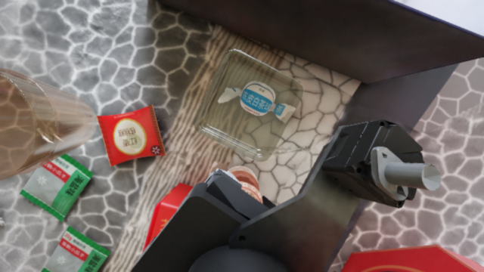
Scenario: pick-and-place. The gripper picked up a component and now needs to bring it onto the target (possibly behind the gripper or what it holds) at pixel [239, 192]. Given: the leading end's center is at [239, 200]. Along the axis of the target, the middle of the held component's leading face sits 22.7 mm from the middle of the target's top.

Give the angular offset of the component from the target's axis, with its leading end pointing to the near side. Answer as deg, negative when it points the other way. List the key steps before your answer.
If it were straight, the component would be seen about 26° from end-on
It's seen about 41° from end-on
Its back end leans 41 - 26 = 15° to the far side, so its leading end points to the near side
=> 15
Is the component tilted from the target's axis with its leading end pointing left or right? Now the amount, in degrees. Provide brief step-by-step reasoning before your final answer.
Leading end at [239, 200]
10 mm back along its center line: [238, 207]
If it were straight, that would be at [239, 205]
The difference has a component of 1.0 px left
At about 1.07 px/mm, that's 1.0 / 1.07 = 0.9 mm
Its back end leans asin(0.9 / 10) = 5° that way, so its leading end points right
=> Right, 5°
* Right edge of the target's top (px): [257, 193]
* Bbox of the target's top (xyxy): [221, 175, 256, 209]
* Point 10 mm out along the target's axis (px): [239, 196]
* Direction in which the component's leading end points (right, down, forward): [0.11, -0.36, 0.93]
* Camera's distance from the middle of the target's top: 21.3 cm
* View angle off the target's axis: 24°
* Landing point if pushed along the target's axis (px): [239, 191]
